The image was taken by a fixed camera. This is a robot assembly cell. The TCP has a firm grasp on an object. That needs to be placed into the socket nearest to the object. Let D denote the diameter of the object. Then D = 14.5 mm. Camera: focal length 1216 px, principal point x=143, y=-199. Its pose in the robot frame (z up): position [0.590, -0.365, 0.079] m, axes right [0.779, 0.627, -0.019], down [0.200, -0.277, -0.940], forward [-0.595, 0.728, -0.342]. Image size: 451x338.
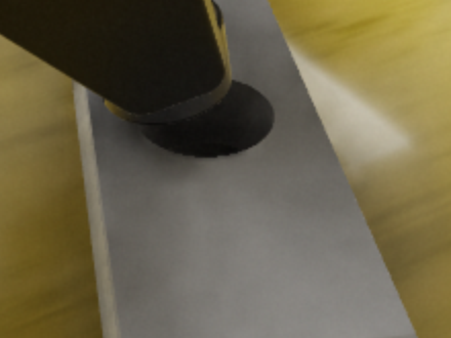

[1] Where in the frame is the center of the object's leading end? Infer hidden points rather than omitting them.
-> x=167, y=87
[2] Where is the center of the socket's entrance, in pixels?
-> x=204, y=114
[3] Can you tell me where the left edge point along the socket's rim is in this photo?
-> x=135, y=114
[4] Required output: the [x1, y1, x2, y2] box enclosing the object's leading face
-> [103, 50, 232, 128]
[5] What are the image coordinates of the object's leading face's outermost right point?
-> x=232, y=80
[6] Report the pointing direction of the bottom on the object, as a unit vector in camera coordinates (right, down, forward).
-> [0.15, 0.92, 0.36]
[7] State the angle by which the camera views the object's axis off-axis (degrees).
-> 56°
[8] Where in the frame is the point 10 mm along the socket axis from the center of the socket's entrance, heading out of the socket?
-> x=204, y=35
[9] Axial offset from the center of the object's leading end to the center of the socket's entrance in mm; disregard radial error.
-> 2.5 mm
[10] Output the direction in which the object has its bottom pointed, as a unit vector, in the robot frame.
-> [0.09, 0.10, -0.99]
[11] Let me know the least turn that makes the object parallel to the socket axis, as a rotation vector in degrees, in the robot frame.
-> [-6, 5, 0]
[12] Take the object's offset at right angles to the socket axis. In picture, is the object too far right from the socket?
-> No
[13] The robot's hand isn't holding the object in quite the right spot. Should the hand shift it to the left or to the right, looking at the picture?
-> It should shift it to the right.
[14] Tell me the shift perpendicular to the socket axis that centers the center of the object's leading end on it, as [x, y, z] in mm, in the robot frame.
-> [4.1, 1.3, 0.0]
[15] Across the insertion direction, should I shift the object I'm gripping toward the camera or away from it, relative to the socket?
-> I should shift it toward the camera.
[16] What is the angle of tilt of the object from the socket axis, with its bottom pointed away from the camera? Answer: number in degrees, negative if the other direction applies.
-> 2
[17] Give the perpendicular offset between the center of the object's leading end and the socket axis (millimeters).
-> 4.4 mm
